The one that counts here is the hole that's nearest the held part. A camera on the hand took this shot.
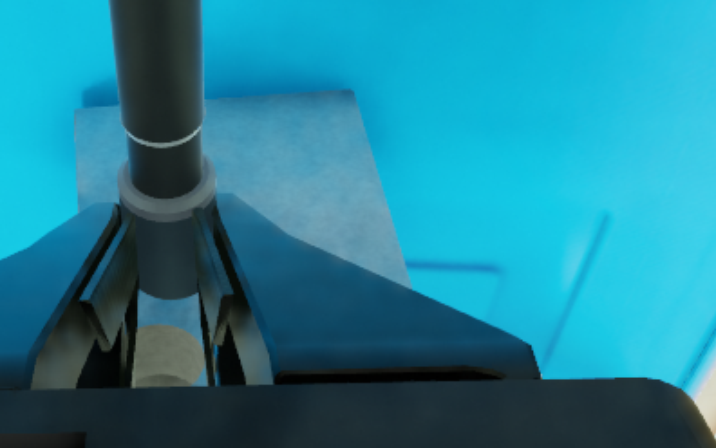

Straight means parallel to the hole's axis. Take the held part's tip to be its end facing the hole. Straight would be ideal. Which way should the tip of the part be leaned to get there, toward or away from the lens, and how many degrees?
Toward the lens, 5°
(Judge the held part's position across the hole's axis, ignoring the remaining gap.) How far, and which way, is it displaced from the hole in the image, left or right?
3 mm right
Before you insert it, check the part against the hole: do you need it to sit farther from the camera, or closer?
Closer
